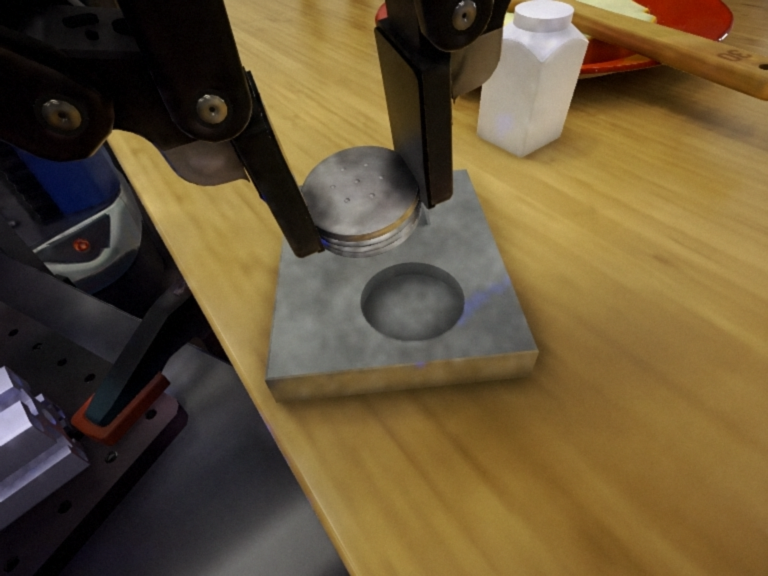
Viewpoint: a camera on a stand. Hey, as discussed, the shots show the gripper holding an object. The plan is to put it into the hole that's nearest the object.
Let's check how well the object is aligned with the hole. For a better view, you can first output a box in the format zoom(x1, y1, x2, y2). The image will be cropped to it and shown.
zoom(180, 150, 510, 480)
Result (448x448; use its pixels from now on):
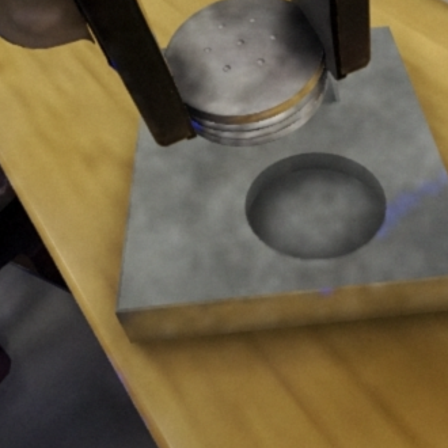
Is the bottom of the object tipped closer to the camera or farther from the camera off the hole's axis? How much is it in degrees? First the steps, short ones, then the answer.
Bottom at x=250, y=81
10 mm back along its center line: x=240, y=45
If it were straight, that would be at x=245, y=37
The difference has a component of 6.6 px closer to the camera
At about 3.09 px/mm, that's 6.6 / 3.09 = 2.1 mm
Its top leans asin(2.1 / 10) = 12° that way, so its bottom points farther from the camera
So: 12° farther
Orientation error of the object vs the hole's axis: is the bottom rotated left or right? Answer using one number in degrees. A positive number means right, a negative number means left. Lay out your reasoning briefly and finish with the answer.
Bottom at x=250, y=81
10 mm back along its center line: x=240, y=45
If it were straight, that would be at x=245, y=37
The difference has a component of 4.6 px left
At about 5.5 px/mm, that's 4.6 / 5.5 = 0.8 mm
Its top leans asin(0.8 / 10) = 5° that way, so its bottom points right
So: 5
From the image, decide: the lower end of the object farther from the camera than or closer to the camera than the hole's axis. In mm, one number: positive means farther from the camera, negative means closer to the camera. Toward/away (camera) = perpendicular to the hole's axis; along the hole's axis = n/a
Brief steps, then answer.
Bottom at x=250, y=81, hole at x=315, y=201
Gap along the axis ≈ 42.7 mm
Pushed straight in, it lands at x=266, y=220
Its miss has a component of 15.8 px closer to the camera
Scale that way ≈ 3.02 px/mm
Offset = 15.8 / 3.02 = 5.2 mm
So: -5.2
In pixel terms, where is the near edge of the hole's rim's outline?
x=321, y=259
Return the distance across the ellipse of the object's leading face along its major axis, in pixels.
156
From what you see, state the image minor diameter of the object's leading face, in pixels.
119
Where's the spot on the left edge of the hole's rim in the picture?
x=244, y=206
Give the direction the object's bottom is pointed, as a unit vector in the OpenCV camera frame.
[0.13, 0.50, 0.86]
